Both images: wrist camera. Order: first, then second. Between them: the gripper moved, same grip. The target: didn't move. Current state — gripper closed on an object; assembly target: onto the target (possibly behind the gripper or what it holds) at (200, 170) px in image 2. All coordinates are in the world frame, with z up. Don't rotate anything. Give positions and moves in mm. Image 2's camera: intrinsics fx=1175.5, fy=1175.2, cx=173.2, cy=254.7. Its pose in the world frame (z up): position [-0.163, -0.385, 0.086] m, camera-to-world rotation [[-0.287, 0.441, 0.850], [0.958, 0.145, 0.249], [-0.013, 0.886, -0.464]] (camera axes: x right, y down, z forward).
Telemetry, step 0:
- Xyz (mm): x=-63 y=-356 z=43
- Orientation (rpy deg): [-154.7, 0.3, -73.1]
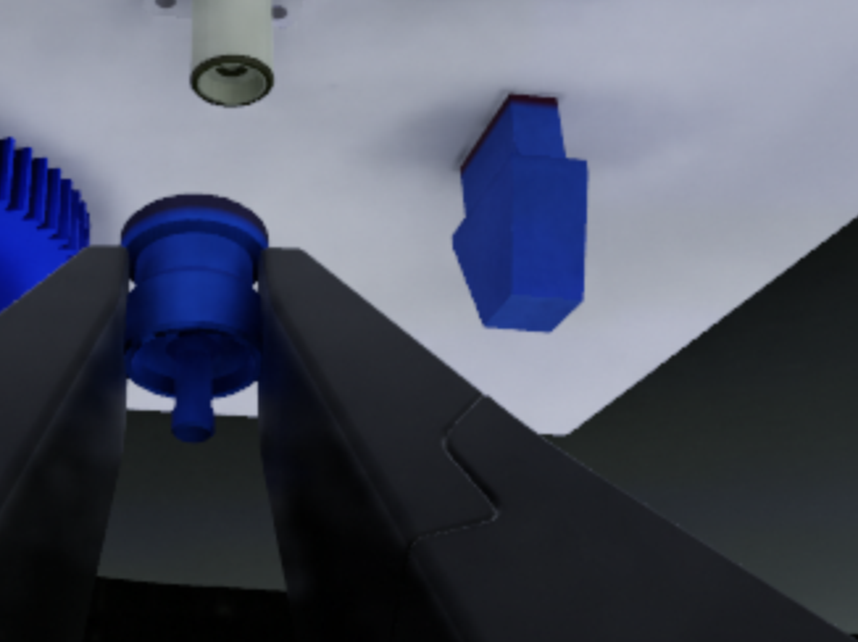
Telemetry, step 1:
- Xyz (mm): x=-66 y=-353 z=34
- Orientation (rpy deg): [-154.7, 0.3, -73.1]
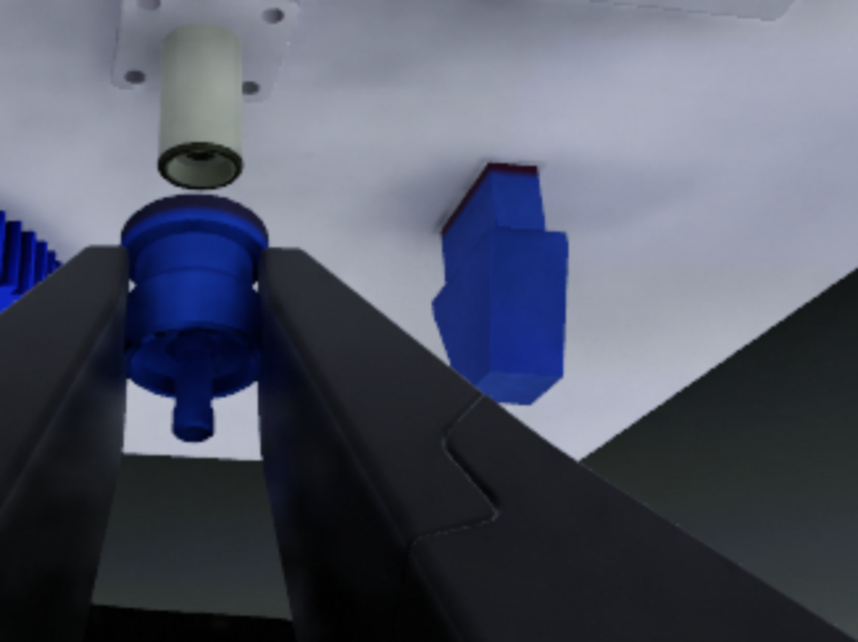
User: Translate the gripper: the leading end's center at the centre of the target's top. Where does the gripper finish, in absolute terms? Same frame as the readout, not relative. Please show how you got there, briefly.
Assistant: Now at x=-66 y=-353 z=34
Move by x=-4 y=-1 z=-5
x: -66 - 4 = -70
y: -353 - 1 = -354
z: 34 - 5 = 29
Answer: x=-70 y=-354 z=29
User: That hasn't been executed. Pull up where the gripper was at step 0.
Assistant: x=-63 y=-356 z=43
